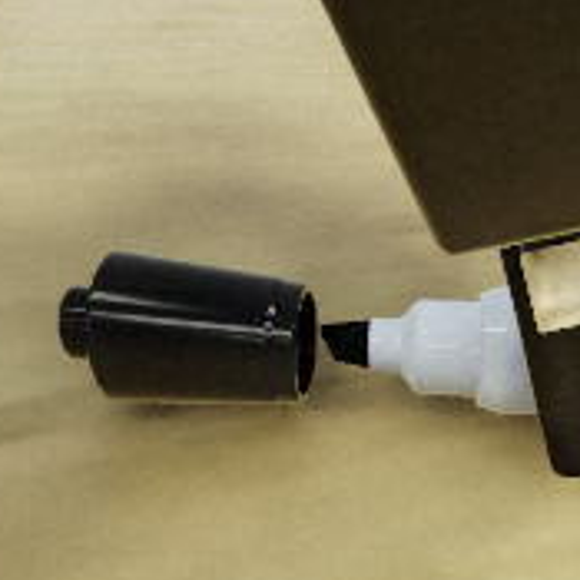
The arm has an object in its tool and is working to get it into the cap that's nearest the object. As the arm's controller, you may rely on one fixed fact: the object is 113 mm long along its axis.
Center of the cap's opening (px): [306, 343]
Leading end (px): [318, 337]
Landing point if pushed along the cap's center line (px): [310, 336]
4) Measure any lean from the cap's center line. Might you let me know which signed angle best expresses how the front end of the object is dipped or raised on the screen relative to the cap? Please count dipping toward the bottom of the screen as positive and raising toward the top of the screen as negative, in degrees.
+3°
